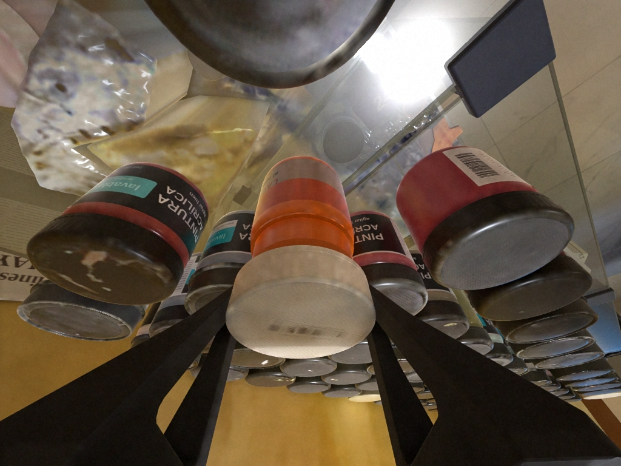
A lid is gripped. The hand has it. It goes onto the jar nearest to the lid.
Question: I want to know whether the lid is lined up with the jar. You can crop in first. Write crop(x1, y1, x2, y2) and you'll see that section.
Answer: crop(170, 160, 390, 380)
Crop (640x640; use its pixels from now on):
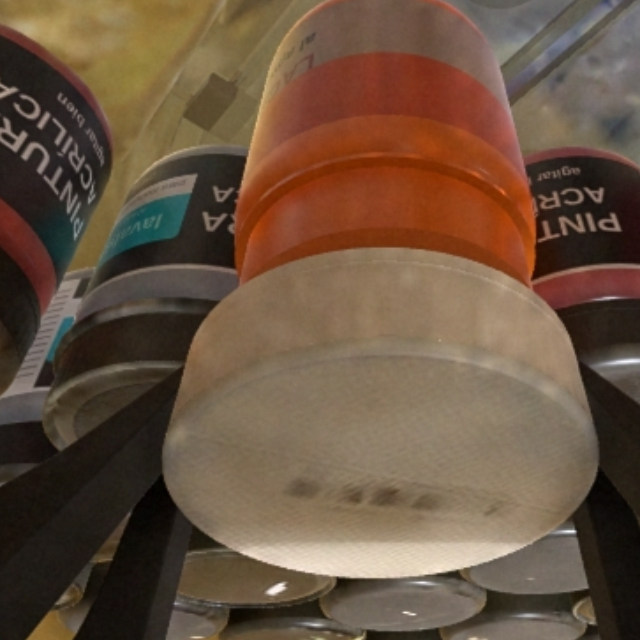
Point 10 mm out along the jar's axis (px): (386, 381)
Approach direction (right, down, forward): [-0.03, -0.70, 0.72]
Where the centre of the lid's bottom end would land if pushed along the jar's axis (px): (383, 332)
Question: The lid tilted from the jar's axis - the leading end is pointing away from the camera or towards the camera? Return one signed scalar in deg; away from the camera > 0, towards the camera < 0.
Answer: 5.7
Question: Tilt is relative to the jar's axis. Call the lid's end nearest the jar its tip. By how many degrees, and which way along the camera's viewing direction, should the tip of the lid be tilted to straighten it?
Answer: 5.7° toward the camera
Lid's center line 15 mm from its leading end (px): (383, 474)
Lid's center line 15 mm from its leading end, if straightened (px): (383, 479)
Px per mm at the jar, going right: 5.5
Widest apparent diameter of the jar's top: 305 px
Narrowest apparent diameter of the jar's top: 180 px
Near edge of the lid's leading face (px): (382, 247)
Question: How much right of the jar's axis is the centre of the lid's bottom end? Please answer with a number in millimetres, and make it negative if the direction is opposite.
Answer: -1
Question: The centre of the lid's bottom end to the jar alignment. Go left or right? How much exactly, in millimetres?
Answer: Right, 1 mm
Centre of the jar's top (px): (386, 332)
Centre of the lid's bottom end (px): (383, 390)
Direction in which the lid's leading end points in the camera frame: [-0.03, -0.62, 0.78]
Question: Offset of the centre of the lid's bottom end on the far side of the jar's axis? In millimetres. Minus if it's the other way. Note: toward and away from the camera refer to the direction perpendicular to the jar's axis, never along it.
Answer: 0
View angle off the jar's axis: 54.8°
